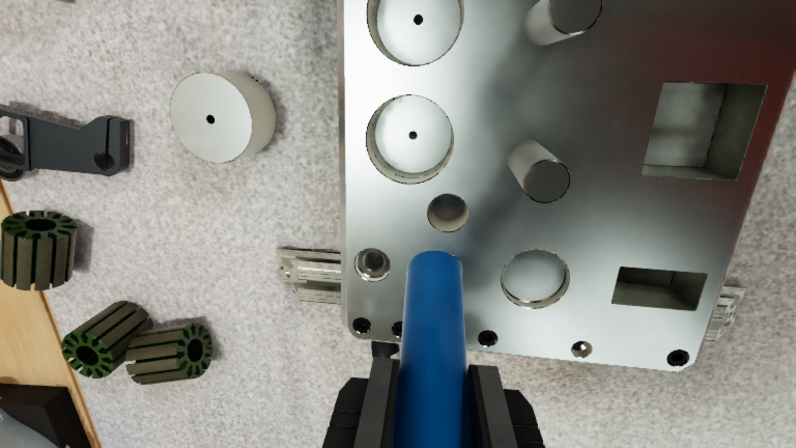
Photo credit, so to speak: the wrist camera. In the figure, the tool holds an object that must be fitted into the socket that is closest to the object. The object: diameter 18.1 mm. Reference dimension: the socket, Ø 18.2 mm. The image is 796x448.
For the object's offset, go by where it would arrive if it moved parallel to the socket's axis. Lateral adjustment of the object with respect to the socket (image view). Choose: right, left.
Right

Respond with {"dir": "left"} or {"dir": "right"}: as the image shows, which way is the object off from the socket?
{"dir": "left"}

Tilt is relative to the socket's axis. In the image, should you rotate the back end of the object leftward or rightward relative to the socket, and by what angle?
Leftward, 4°

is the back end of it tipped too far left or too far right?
right

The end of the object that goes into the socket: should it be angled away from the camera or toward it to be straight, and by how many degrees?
Away from the camera, 21°

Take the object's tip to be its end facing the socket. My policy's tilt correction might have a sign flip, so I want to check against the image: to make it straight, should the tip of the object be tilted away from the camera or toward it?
The tip should be tilted away from the camera.
